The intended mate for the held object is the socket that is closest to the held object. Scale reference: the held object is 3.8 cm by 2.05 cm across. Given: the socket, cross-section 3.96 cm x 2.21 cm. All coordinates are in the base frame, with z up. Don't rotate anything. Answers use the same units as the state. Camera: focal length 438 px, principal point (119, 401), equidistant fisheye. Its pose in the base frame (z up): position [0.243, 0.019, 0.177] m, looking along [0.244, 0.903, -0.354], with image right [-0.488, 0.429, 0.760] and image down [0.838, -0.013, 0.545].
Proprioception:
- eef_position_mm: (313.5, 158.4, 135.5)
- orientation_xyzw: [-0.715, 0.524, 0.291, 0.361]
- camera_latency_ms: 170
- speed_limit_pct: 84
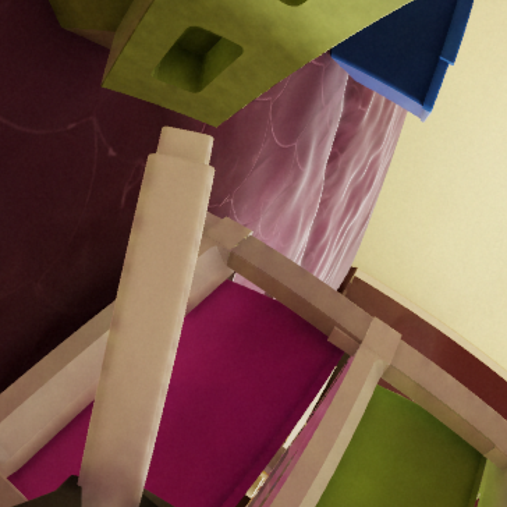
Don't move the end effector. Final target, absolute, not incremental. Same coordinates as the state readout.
(313.5, 158.4, 135.5)
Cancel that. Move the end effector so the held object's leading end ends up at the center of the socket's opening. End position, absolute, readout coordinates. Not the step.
(275.4, 158.1, 118.8)
